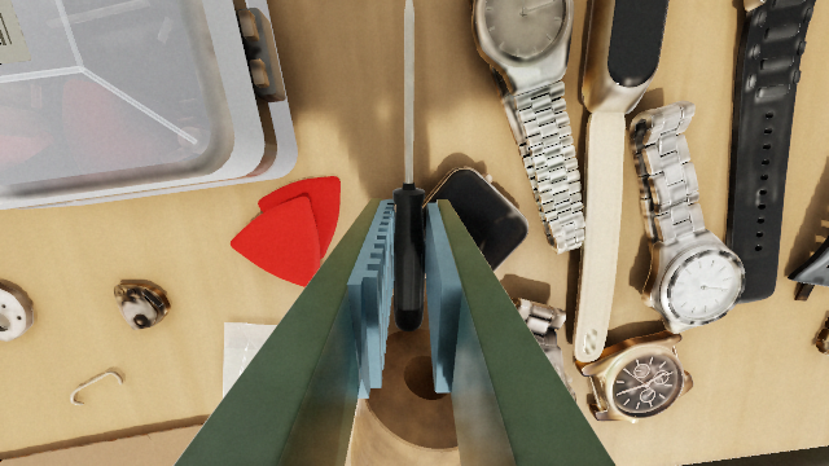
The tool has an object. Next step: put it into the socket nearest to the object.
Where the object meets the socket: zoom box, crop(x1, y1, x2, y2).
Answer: crop(300, 206, 560, 466)
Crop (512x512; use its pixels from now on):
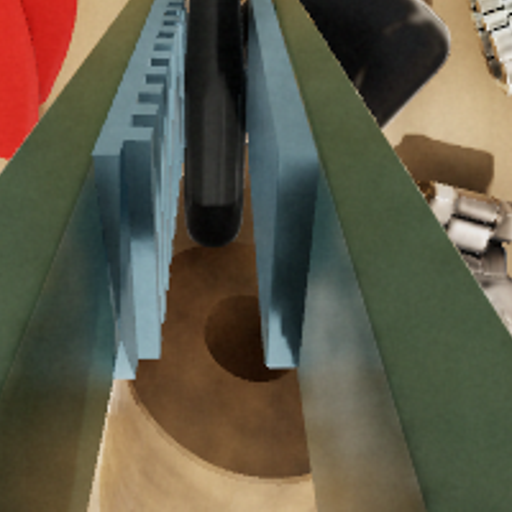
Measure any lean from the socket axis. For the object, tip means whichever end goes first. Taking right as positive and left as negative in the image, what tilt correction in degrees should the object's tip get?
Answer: -10°
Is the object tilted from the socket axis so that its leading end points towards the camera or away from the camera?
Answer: away
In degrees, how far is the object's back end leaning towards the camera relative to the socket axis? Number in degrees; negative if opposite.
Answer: 2
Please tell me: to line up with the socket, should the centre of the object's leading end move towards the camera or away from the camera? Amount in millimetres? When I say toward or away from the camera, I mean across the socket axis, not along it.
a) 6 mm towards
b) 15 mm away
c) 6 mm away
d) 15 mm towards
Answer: d
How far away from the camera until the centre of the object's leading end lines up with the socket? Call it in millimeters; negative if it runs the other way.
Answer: -15
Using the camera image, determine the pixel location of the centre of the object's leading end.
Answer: [213, 233]
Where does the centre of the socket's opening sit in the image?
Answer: [251, 334]
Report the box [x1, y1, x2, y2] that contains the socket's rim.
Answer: [203, 295, 299, 382]
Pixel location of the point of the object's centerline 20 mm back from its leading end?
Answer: [213, 136]
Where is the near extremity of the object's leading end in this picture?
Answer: [207, 252]
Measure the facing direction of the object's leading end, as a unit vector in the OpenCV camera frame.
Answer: [-0.01, 0.92, 0.39]
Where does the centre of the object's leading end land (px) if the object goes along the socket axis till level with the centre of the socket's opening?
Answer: [210, 247]
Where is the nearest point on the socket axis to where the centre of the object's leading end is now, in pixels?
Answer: [255, 319]
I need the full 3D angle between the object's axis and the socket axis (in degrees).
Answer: 10
